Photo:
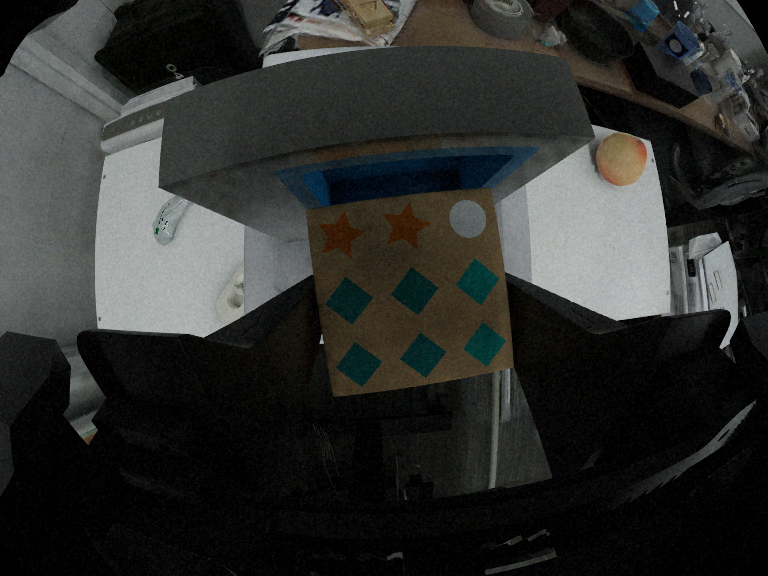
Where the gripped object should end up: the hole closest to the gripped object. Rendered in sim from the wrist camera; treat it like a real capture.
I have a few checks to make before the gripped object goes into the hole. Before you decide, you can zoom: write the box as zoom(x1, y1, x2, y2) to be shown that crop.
zoom(190, 50, 600, 460)
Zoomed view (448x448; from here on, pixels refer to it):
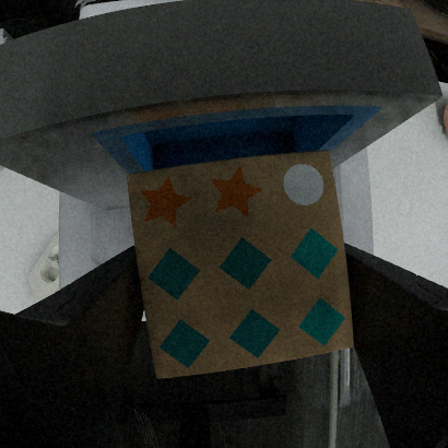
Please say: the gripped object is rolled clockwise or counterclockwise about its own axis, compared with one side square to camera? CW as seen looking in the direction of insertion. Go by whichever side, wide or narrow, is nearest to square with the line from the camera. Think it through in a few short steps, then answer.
Across its leading end, its midline runs from [143, 190] to [303, 170]
Square to the camera, that would run from [145, 191] to [304, 169]
So it's rolled about 5° clockwise
Answer: clockwise
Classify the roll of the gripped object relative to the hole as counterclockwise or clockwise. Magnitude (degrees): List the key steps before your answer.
Across its leading end, its midline runs from [143, 190] to [303, 170]
Matched to the hole, that would run from [143, 190] to [303, 170]
So it's rolled about 0°
Answer: 0°
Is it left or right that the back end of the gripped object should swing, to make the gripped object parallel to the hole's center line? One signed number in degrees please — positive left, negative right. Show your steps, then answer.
Leading end at [224, 179]
50 mm back along its center line: [243, 319]
If it were straight, that would be at [243, 319]
The difference has a component of 0.6 px right
At about 2.84 px/mm, that's 0.6 / 2.84 = 0.2 mm
Its back end leans asin(0.2 / 50) = 0° that way
Answer: 0
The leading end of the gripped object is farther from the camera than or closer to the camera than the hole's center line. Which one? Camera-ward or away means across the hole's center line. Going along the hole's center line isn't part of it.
farther
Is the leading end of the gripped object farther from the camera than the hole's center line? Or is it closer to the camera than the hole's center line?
farther
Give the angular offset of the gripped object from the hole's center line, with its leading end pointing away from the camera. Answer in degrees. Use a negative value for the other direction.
0
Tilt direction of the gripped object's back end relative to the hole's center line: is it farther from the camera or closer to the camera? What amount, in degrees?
0°
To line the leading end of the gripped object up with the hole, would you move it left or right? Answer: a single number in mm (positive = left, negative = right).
-4.0
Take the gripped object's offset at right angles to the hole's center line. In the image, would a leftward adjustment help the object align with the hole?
No
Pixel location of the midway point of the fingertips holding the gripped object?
[233, 259]
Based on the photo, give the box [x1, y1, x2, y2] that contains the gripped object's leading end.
[125, 147, 330, 202]
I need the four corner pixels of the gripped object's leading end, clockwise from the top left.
[125, 171], [330, 147], [285, 186], [155, 202]
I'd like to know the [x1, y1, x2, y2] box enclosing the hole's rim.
[118, 114, 357, 185]
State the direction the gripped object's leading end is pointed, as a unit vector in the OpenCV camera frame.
[-0.13, -0.99, -0.02]
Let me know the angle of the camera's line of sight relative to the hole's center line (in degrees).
74
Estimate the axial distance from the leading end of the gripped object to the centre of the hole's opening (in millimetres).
5.2
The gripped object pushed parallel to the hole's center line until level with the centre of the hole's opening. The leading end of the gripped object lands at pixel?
[222, 164]
